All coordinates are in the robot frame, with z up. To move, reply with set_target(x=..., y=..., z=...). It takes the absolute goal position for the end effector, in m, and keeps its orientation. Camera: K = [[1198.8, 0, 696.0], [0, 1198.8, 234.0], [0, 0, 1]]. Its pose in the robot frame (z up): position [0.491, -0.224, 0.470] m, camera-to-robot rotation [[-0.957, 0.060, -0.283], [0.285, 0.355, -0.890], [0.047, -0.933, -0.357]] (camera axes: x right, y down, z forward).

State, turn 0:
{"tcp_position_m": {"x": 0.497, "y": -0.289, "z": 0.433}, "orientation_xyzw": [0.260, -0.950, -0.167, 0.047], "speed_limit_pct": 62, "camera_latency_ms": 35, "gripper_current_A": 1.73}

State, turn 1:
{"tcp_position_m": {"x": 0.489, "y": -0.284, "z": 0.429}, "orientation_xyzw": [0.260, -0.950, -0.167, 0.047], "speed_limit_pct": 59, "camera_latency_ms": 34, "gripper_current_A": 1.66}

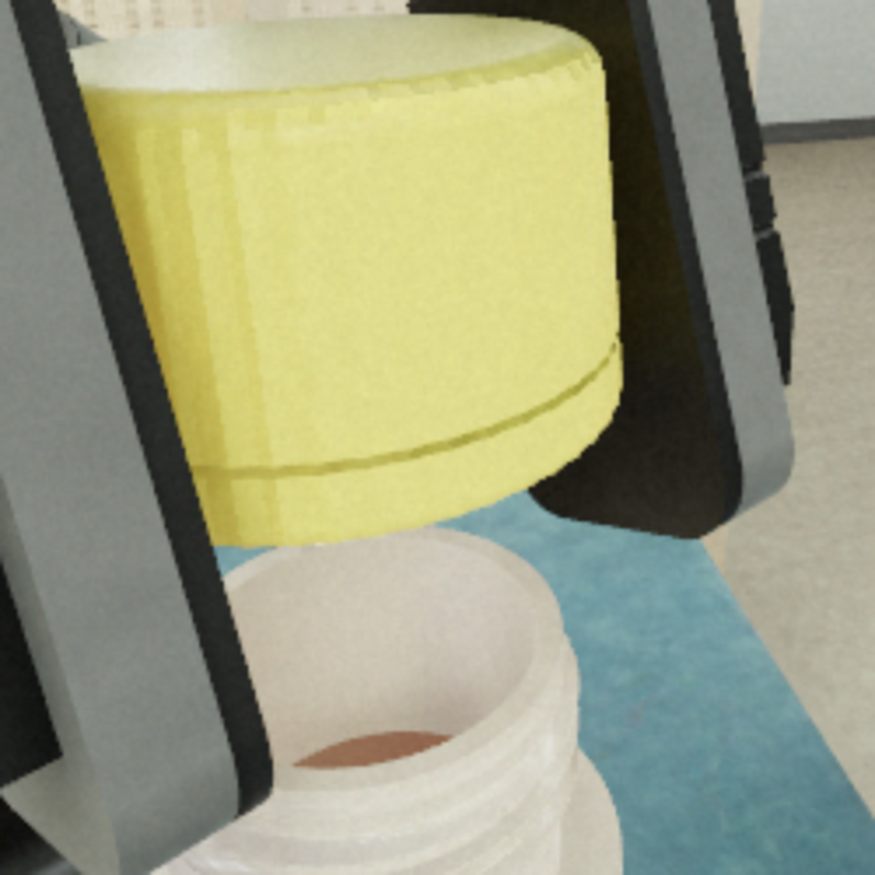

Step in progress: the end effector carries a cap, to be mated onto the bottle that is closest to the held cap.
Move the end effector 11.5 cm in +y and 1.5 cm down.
set_target(x=0.489, y=-0.169, z=0.414)

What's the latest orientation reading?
[0.260, -0.950, -0.167, 0.047]

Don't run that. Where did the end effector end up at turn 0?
{"x": 0.497, "y": -0.289, "z": 0.433}
